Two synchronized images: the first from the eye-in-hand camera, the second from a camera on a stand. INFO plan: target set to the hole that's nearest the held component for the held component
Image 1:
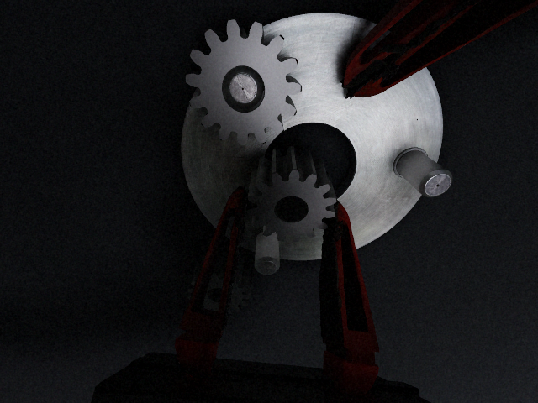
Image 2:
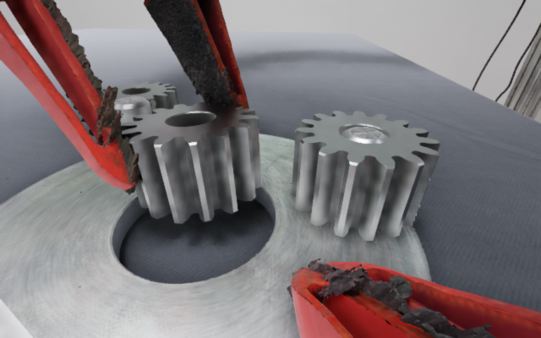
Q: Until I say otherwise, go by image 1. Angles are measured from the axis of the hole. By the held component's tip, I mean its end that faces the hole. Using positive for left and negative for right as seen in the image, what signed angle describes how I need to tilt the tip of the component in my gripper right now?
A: 2°

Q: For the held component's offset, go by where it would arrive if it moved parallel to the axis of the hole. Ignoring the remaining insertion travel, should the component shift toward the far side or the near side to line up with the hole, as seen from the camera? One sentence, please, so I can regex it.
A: It should shift toward the near side.

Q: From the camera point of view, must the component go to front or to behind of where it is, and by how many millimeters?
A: To front, 2.8 mm

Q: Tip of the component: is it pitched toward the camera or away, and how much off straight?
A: Toward, 3°

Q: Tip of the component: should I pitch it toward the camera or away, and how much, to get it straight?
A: Away, 3°

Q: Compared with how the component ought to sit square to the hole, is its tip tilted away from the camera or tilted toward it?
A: Toward it

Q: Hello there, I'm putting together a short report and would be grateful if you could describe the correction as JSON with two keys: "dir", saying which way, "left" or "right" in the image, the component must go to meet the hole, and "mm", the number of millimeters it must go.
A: {"dir": "right", "mm": 11.8}

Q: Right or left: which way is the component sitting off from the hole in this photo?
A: left
